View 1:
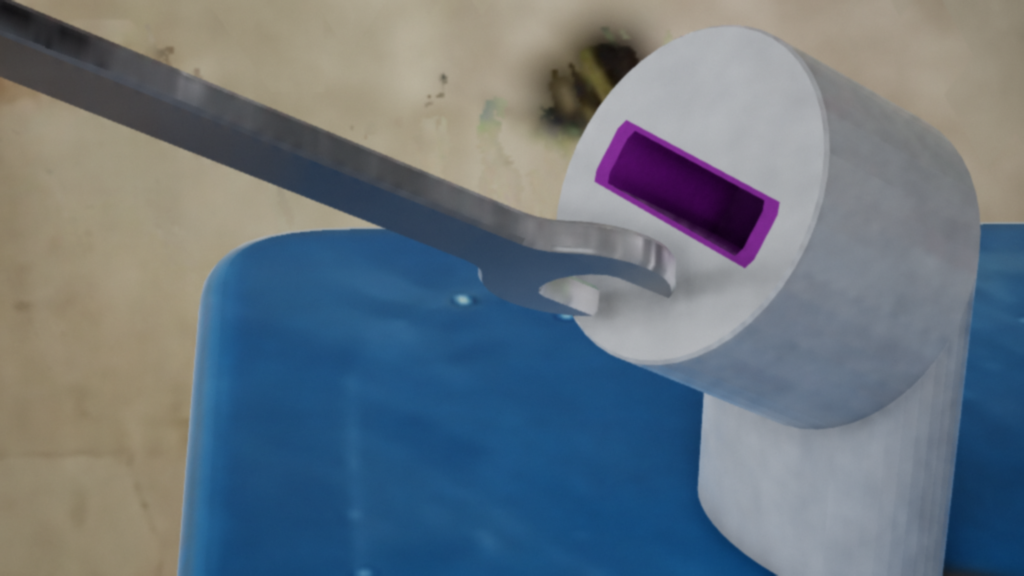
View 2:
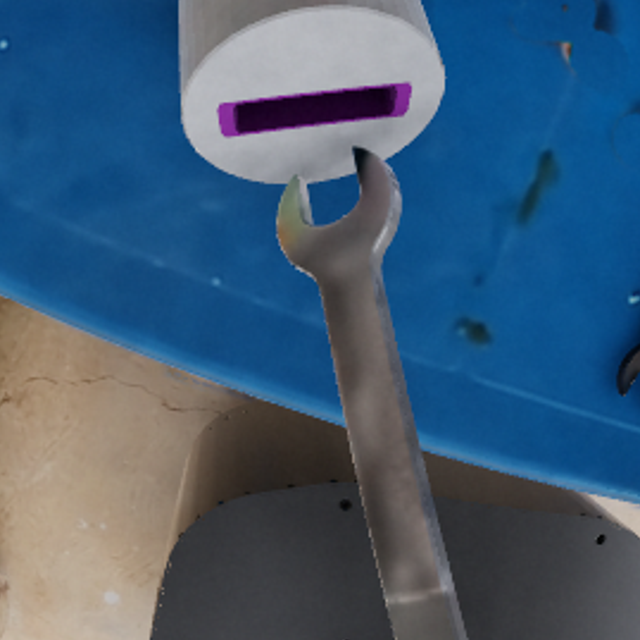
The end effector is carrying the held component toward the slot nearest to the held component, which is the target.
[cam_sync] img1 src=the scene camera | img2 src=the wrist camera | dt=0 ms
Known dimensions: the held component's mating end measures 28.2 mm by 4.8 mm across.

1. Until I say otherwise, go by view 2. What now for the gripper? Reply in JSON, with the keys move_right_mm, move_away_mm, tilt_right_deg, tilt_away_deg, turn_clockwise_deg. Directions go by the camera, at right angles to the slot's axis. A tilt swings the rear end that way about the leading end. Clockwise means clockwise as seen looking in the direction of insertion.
{"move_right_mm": -0.3, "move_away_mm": -16.6, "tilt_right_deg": 1, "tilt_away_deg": -1, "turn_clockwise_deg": 33}
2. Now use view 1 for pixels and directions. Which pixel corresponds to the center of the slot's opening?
(683, 191)
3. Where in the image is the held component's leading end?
(634, 292)
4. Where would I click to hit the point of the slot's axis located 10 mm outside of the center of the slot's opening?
(638, 169)
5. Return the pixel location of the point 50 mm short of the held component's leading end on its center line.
(381, 190)
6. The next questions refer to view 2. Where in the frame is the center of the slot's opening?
(315, 109)
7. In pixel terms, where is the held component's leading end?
(327, 163)
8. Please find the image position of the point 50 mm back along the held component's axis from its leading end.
(372, 389)
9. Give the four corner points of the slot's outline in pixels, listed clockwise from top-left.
(231, 104), (398, 85), (393, 114), (235, 133)
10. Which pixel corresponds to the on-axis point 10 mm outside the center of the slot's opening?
(323, 149)
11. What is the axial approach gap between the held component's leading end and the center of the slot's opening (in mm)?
2 mm
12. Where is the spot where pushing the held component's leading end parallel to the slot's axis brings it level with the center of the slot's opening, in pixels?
(326, 156)
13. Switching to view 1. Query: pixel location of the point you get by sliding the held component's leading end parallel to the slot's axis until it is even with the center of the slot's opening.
(642, 296)
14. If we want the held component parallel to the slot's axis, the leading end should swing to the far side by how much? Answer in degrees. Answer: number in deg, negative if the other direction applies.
1
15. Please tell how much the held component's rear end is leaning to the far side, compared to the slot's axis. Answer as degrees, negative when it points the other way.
1
